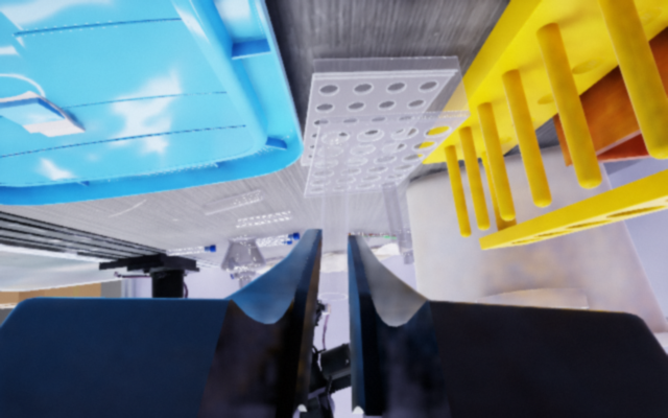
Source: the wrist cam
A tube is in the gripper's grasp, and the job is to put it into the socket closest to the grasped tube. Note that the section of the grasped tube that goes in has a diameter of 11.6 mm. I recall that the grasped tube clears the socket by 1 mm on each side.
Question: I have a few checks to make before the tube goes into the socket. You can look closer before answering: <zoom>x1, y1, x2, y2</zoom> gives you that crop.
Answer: <zoom>270, 100, 390, 220</zoom>
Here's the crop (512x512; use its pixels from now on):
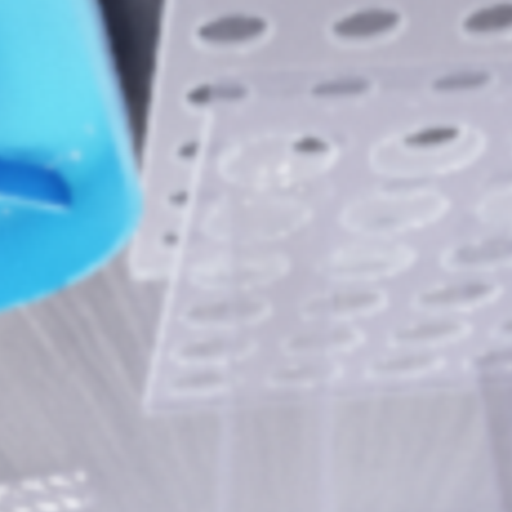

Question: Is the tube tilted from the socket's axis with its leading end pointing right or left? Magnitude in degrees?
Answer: 7° right

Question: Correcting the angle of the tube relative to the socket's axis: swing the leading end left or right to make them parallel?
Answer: left

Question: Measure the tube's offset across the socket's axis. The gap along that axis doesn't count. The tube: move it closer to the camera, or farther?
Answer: Farther

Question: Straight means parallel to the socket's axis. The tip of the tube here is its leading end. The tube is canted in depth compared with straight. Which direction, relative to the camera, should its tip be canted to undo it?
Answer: Toward the camera

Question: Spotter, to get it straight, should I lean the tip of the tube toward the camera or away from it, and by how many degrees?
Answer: Toward the camera, 16°
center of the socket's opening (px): [277, 161]
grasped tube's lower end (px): [283, 164]
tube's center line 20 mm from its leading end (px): [279, 308]
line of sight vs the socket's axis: 66°
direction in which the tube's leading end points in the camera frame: [0.02, -0.88, 0.47]
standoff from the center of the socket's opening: 3.0 mm
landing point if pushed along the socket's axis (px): [279, 140]
